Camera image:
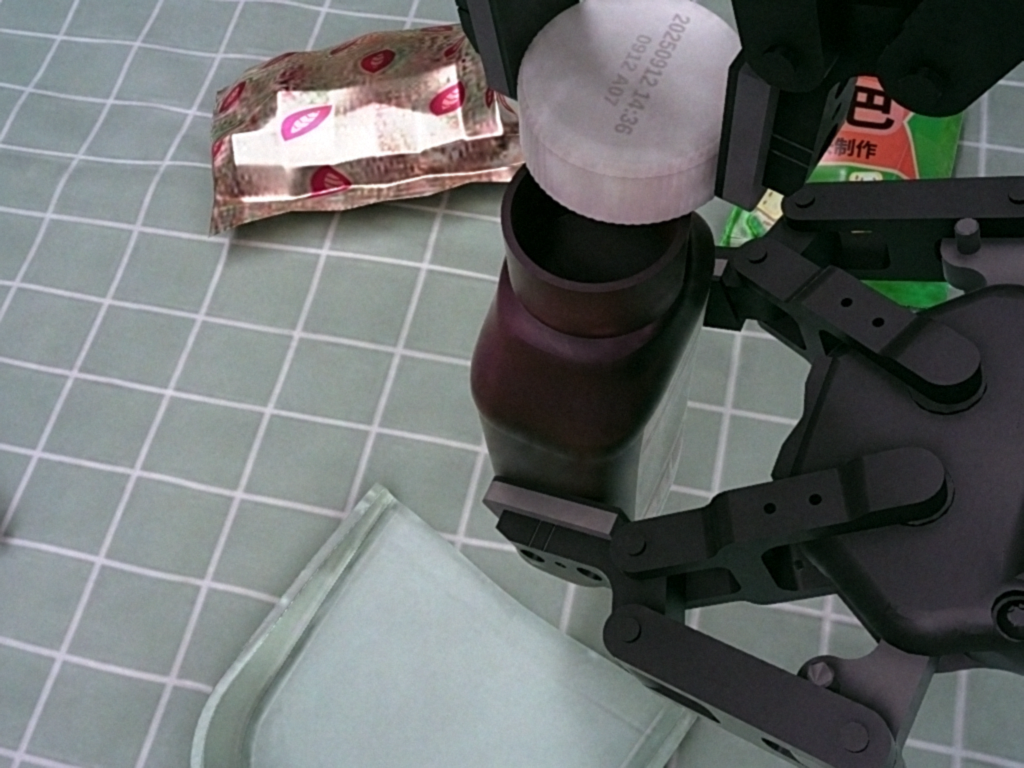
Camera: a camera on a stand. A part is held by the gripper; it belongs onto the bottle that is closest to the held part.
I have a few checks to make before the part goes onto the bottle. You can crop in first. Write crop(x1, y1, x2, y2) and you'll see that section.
crop(350, 0, 870, 520)
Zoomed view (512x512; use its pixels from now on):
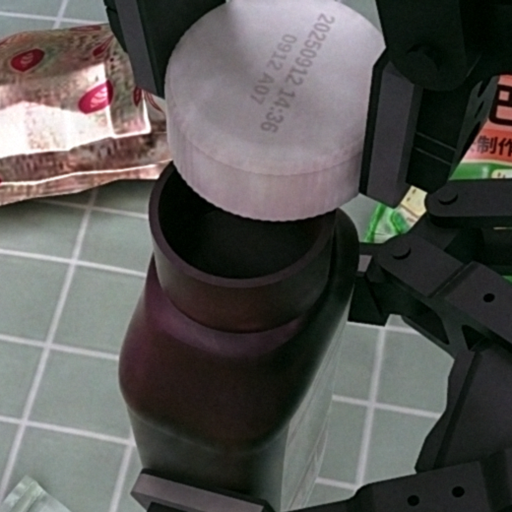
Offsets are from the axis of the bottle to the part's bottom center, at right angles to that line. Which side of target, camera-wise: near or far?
Far.
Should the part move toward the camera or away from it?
toward
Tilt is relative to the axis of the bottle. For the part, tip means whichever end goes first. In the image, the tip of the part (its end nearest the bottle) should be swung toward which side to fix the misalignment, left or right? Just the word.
right
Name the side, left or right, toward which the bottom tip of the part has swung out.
left
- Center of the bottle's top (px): [241, 207]
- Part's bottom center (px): [277, 131]
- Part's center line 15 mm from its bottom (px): [281, 74]
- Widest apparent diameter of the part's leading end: 222 px
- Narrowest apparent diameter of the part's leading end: 173 px
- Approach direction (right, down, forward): [0.09, 0.43, 0.90]
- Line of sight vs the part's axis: 40°
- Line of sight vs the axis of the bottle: 35°
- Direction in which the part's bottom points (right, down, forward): [0.06, 0.44, 0.89]
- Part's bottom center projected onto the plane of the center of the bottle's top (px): [277, 143]
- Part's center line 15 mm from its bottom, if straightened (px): [279, 75]
